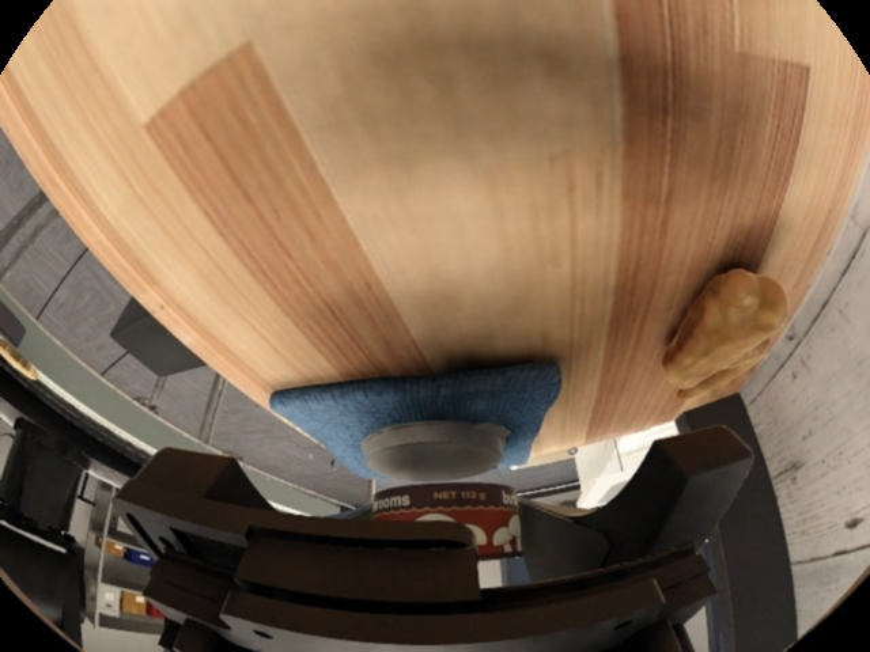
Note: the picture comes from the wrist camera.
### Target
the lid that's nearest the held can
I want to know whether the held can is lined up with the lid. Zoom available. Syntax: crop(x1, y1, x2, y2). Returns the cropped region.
crop(260, 340, 540, 620)
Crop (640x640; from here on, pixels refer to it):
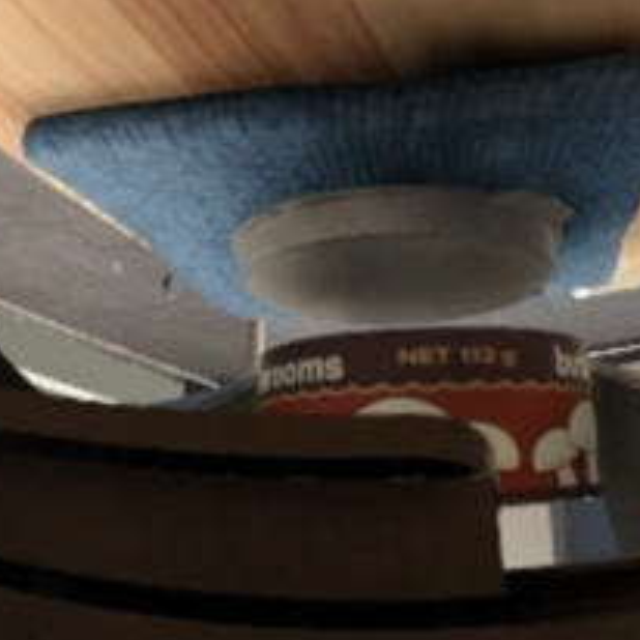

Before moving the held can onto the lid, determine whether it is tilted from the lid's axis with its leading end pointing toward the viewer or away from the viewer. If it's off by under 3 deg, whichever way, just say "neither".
neither

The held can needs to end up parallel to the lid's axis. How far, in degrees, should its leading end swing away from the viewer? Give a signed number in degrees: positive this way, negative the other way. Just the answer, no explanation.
0

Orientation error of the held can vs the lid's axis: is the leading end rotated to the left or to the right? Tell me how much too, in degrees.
right, 1 deg

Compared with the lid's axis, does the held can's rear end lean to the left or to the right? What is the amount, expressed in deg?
left, 1 deg

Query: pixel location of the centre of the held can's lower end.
[423, 364]

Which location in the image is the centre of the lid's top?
[398, 289]

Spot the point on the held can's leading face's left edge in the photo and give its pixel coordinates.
[262, 364]

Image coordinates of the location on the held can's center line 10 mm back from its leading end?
[425, 411]

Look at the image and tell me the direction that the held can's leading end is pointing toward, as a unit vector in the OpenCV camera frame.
[-0.02, -0.77, 0.64]

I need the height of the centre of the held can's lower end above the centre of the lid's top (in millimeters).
14.3 mm

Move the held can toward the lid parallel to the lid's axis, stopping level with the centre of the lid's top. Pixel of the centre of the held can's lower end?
[420, 298]
